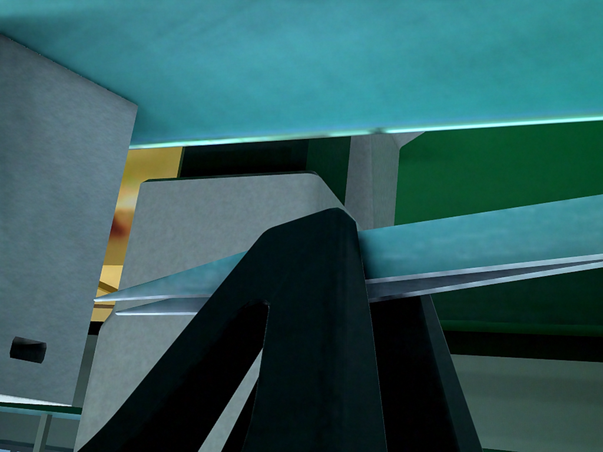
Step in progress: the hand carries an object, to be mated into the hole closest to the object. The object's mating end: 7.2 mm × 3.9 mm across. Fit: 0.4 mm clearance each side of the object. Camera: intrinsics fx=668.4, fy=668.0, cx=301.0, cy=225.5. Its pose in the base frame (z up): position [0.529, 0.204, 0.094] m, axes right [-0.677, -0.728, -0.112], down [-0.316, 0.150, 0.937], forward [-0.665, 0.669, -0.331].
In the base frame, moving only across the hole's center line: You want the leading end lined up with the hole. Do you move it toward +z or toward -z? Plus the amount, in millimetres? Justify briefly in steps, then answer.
Move toward the bottom of the picture ≈ 7.4 mm, along [-0.29, 0.00, 0.96]
Move away from the viewer ≈ 0.4 mm, along [-0.96, 0.00, -0.29]
z: 7.4 × 0.96 + 0.4 × -0.29 = 7.0 mm
Answer: +z, 7.0 mm

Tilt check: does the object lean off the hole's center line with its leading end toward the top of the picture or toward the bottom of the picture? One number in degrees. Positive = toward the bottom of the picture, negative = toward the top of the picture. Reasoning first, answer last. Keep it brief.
Leading end at (106, 306)
50 mm back along its center line: (294, 277)
If it were straight, that would be at (297, 281)
The difference has a component of 4.6 px toward the top of the picture
At about 7.18 px/mm, that's 4.6 / 7.18 = 0.6 mm
Its tail end leans asin(0.6 / 50) = 1° that way, so its leading end points toward the bottom of the picture
Answer: 1

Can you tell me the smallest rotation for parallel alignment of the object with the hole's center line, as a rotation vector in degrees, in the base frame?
[-1, 0, -1]

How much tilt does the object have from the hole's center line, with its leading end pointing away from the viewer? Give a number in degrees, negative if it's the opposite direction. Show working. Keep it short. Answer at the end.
If it were straight, the object would be seen about 31° from end-on
It's seen about 31° from end-on
Its tail end leans 31 - 31 = 0°
Answer: 0

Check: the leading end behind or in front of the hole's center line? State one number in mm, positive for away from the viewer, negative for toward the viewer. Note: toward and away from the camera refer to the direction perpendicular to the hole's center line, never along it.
-0.4

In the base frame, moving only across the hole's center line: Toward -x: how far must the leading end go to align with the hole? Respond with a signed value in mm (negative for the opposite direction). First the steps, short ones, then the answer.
Move toward the bottom of the picture ≈ 7.4 mm, along [-0.29, 0.00, 0.96]
Move away from the viewer ≈ 0.4 mm, along [-0.96, 0.00, -0.29]
x: 7.4 × -0.29 + 0.4 × -0.96 = -2.5 mm
Answer: 2.5

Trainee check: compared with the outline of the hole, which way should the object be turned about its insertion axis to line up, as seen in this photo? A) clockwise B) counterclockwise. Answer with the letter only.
B

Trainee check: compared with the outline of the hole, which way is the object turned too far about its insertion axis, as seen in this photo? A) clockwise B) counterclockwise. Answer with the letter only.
A

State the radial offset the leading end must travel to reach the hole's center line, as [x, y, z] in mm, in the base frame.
[-2.5, 0.0, 6.9]

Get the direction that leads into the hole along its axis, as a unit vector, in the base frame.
[0.00, 1.00, 0.00]

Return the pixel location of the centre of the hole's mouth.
(28, 350)

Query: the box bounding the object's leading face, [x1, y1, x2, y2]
[92, 296, 119, 316]

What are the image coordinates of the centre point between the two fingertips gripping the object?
(339, 237)

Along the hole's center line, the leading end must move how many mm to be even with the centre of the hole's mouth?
34.1 mm

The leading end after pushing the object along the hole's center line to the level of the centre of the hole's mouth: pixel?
(25, 317)
